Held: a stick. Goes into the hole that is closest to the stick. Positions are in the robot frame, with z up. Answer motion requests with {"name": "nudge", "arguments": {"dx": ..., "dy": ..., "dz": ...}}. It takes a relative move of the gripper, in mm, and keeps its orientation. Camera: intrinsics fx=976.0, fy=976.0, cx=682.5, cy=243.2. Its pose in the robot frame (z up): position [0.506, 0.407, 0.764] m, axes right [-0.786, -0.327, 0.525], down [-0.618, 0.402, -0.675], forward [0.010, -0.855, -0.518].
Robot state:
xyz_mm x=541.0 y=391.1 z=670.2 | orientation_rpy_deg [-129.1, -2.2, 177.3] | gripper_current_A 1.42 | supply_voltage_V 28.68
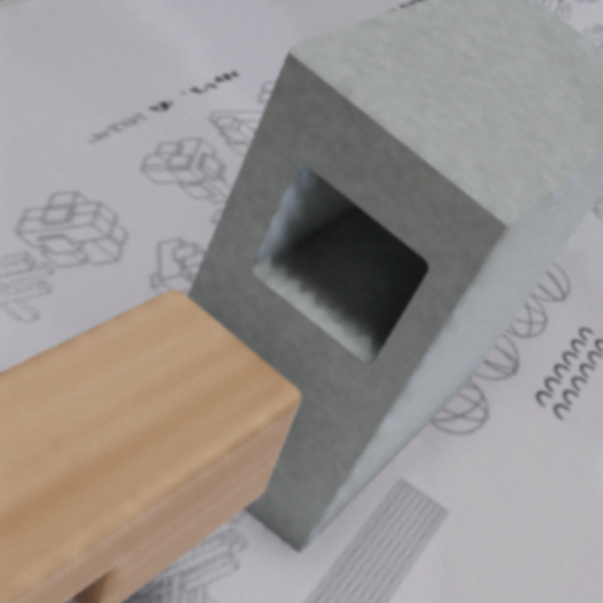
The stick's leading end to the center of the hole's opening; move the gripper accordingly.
{"name": "nudge", "arguments": {"dx": 3.0, "dy": -20.9, "dz": 4.2}}
